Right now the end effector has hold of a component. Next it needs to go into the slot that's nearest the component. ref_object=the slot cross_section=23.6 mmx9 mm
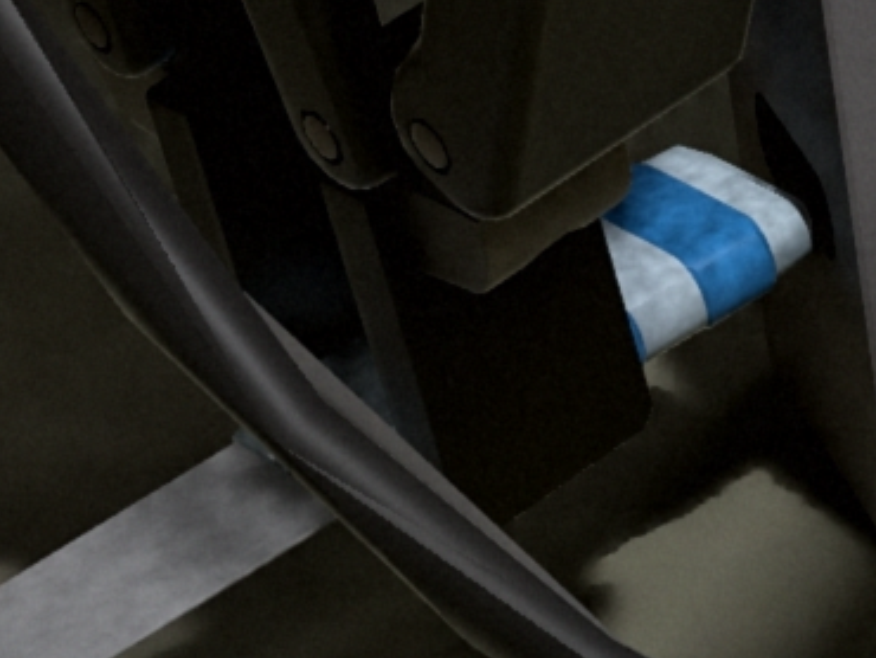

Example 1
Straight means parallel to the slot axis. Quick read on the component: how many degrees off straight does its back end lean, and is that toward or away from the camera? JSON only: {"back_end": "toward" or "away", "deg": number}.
{"back_end": "toward", "deg": 15}
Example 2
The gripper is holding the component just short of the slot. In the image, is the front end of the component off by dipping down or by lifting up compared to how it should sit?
up
